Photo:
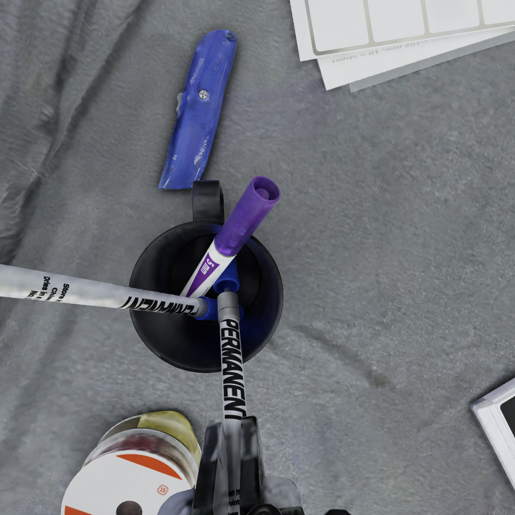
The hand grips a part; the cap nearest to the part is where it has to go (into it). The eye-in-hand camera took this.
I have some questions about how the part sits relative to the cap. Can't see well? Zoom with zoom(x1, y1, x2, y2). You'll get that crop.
zoom(170, 250, 270, 350)
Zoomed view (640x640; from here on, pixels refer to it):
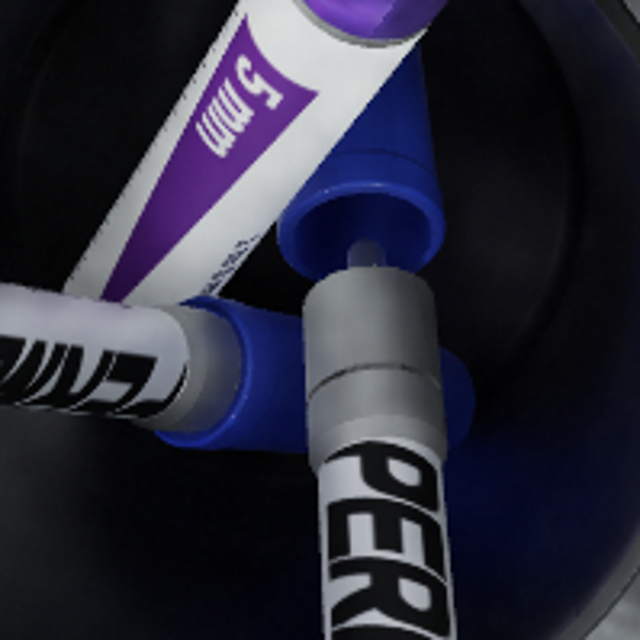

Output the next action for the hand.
It's lined up and straight, so guide it straight in.
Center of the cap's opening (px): (362, 237)
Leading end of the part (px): (365, 242)
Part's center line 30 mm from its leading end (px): (382, 504)
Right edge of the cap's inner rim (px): (433, 231)
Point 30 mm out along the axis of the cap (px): (382, 495)
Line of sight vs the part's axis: 52°
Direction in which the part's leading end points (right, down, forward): [-0.12, -0.72, 0.69]
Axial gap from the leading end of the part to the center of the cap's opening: 0.6 mm
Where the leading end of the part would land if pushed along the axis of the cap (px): (365, 238)
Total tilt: 1°
